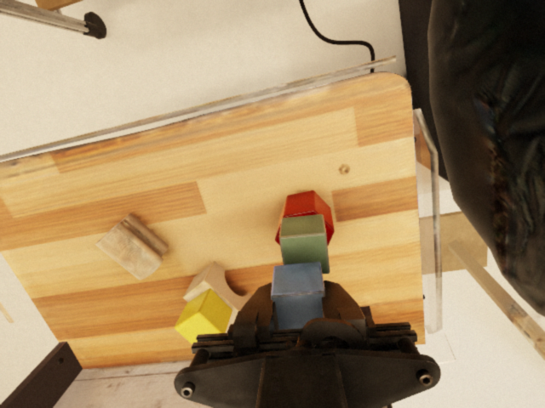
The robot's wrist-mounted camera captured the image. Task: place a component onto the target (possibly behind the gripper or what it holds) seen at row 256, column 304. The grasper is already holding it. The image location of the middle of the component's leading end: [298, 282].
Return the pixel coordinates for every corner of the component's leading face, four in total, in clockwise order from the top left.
[273, 264], [320, 260], [322, 298], [278, 302]

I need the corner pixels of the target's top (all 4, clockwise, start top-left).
[278, 236], [326, 233], [329, 274], [284, 277]

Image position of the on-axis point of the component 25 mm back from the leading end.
[302, 309]

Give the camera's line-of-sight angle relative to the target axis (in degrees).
32 deg

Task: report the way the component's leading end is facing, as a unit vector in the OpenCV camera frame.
[0.00, -0.36, 0.93]

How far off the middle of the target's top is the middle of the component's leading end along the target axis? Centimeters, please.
0.3 cm

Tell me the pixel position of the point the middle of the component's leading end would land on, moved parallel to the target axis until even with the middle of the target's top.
[298, 279]

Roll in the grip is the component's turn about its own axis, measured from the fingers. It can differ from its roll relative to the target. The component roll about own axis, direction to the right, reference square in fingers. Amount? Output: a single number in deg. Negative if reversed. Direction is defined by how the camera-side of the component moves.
1

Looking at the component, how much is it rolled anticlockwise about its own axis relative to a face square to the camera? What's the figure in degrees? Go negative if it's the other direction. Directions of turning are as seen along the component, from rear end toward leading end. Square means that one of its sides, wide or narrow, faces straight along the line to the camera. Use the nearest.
-2

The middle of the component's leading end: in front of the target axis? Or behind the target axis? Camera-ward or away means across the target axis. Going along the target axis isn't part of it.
behind

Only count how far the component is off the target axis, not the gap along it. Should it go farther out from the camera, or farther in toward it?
Farther in toward the camera, 18 mm.

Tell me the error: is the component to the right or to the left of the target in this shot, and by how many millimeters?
To the left, 4 millimeters

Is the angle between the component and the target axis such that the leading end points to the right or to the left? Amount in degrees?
left, 5 deg

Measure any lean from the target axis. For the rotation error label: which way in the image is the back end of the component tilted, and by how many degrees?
Right, 5°
